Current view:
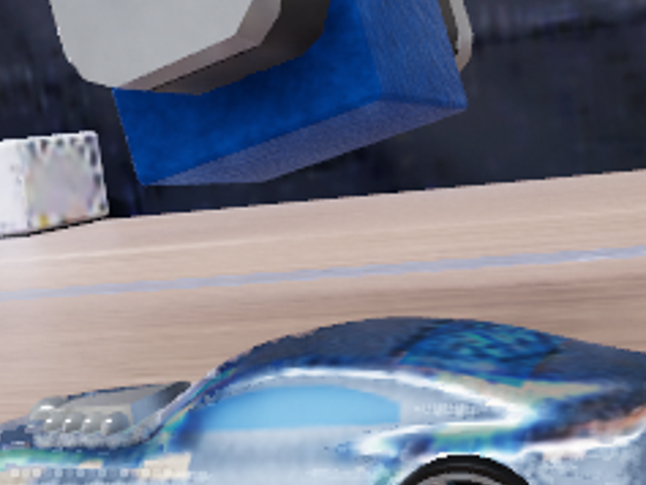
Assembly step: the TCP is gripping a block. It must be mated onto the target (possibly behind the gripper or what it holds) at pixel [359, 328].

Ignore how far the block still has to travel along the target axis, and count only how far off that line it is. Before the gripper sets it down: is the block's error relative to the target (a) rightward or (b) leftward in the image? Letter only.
b
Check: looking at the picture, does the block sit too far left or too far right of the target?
Too far left
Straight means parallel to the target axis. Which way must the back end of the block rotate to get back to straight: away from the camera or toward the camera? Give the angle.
Toward the camera, 9°
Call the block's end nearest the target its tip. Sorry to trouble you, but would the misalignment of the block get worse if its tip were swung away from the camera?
No
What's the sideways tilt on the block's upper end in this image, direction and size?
Left, 9°
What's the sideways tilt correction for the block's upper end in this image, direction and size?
Right, 9°
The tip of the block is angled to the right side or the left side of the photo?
It is angled to the right side.
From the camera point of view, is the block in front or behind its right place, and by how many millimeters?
Behind, 16.3 mm
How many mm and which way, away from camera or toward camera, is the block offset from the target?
16.3 mm away from the camera.
